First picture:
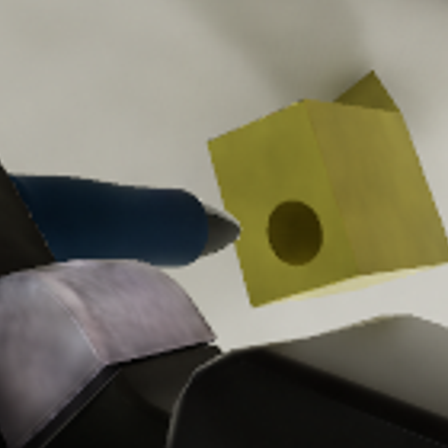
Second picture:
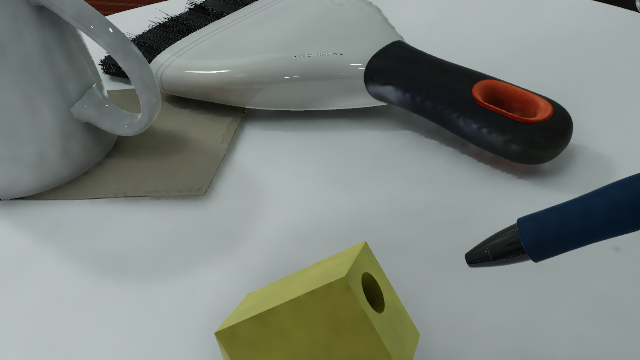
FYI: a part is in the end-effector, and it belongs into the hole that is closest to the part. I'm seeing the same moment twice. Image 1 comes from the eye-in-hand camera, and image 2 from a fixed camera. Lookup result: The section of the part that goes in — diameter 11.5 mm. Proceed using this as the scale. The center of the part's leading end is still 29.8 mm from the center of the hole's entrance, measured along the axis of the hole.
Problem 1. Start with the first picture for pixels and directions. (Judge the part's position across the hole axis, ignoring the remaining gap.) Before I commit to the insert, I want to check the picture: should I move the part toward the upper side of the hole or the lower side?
Move it toward the lower side in the picture.

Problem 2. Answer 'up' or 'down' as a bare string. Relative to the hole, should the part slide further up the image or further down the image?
down

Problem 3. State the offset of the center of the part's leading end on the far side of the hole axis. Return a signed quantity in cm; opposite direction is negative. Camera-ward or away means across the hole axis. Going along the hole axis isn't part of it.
-0.59

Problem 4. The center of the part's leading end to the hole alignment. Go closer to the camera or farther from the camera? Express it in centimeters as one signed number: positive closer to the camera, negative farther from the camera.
-0.59

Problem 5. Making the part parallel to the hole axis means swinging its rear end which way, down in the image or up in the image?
Down

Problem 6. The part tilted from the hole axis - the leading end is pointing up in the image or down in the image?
Down

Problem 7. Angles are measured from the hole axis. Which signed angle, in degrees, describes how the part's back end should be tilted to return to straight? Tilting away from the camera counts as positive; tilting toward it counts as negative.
+3°

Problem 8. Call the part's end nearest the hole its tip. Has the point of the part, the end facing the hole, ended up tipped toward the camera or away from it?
Away from it
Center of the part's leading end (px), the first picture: x=231, y=229
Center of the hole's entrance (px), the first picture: x=294, y=232
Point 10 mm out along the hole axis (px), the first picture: x=266, y=234
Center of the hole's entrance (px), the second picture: x=373, y=292
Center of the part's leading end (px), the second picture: x=467, y=260
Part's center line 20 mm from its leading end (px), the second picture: x=544, y=234
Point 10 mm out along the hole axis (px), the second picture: x=404, y=279
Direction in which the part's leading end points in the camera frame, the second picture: [-0.81, 0.37, 0.45]
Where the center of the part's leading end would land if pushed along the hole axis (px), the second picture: x=368, y=301
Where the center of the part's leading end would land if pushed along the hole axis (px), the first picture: x=320, y=225

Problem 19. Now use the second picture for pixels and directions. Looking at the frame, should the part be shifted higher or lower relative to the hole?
Higher

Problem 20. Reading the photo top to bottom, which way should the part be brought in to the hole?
Toward the top
